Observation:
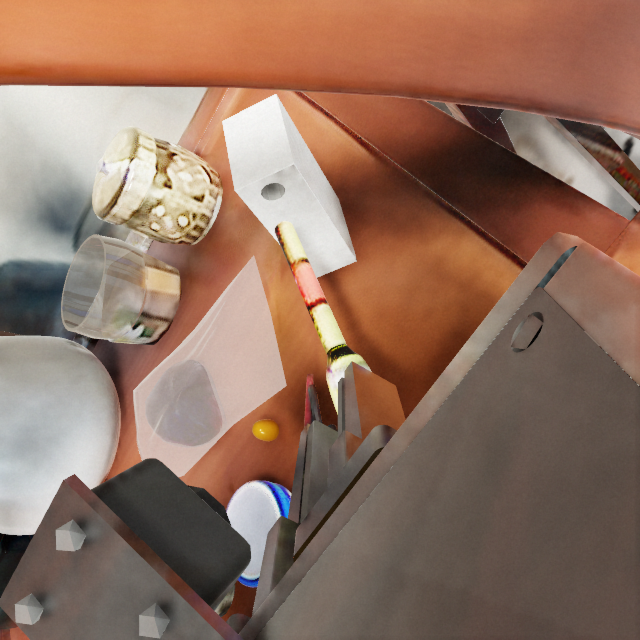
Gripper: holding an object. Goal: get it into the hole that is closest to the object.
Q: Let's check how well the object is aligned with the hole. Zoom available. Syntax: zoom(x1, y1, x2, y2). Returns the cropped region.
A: zoom(200, 130, 390, 320)
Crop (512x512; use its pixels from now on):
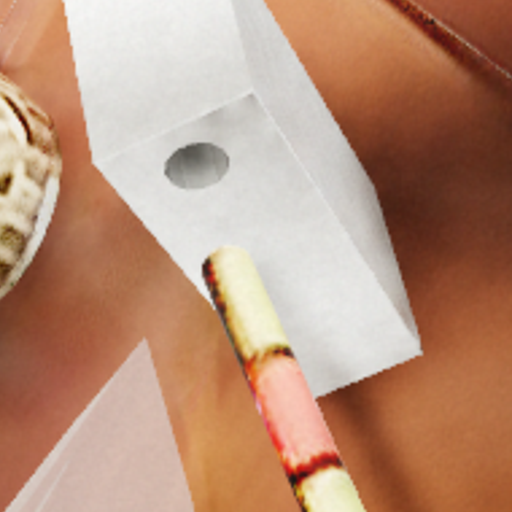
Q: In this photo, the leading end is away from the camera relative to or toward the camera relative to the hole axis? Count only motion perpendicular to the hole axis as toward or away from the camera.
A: Toward
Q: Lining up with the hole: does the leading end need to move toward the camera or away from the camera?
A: Away
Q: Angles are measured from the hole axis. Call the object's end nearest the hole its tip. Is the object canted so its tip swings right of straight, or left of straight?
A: Left
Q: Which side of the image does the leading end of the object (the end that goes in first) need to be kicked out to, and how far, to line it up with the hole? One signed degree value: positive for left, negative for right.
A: -8°
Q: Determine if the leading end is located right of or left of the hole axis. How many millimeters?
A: Right, 1 mm
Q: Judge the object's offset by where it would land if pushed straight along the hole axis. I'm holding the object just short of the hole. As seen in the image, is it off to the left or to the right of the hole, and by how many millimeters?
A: To the right, 1 mm
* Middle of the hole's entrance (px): (197, 166)
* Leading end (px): (222, 257)
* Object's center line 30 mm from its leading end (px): (297, 430)
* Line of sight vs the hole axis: 47°
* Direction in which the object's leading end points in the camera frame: [-0.35, -0.80, 0.48]
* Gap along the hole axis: 20 mm
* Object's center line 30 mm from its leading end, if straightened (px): (263, 439)
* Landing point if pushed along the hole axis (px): (197, 148)
